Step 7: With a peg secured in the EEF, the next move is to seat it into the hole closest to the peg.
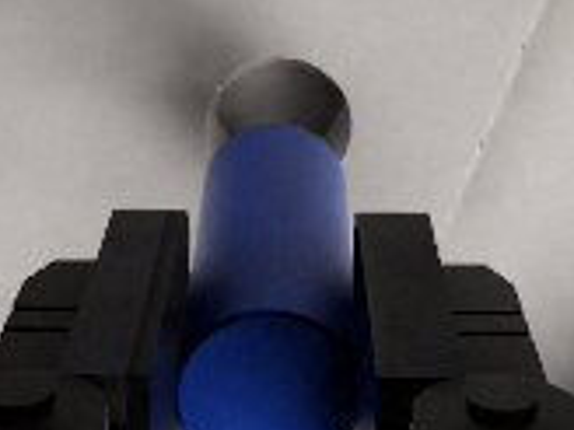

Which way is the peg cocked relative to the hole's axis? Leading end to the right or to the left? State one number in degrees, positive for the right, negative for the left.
2

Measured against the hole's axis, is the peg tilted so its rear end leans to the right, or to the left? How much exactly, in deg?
2° left

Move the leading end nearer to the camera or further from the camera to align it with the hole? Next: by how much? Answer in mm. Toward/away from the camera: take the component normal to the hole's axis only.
4 mm nearer

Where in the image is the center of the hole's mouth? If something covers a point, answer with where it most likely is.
(279, 126)

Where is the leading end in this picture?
(275, 189)

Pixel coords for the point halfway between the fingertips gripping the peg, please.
(269, 340)

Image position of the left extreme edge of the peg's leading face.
(203, 192)

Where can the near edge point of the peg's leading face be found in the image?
(271, 121)

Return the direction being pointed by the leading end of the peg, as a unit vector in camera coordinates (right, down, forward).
[-0.02, -0.28, 0.96]

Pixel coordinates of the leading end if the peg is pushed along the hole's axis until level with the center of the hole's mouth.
(273, 157)

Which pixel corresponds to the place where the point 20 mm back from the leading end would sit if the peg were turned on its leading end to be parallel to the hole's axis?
(279, 260)
